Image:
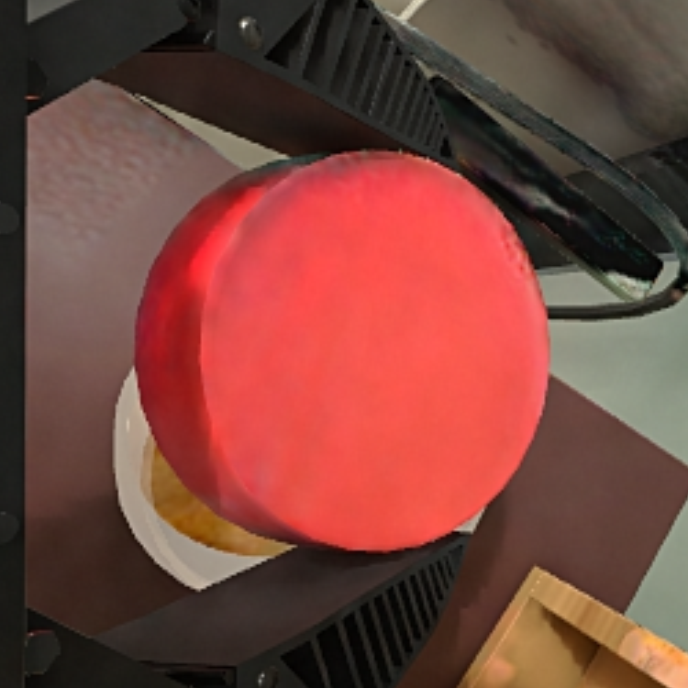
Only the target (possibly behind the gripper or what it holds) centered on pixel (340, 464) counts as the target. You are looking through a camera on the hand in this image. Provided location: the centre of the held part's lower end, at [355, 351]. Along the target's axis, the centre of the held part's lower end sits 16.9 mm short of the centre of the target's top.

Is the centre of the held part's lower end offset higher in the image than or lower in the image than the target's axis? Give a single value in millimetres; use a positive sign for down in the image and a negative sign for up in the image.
-24
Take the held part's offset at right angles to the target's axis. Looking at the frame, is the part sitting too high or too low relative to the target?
Too high
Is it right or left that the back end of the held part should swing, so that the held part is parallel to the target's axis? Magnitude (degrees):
left, 25°
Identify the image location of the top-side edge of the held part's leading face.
[349, 158]
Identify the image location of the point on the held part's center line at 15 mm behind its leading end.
[411, 350]
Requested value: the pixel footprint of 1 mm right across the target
5.5
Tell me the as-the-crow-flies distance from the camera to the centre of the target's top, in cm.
19.5 cm
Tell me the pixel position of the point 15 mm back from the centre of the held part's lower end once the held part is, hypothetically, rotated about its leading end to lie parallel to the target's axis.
[374, 353]
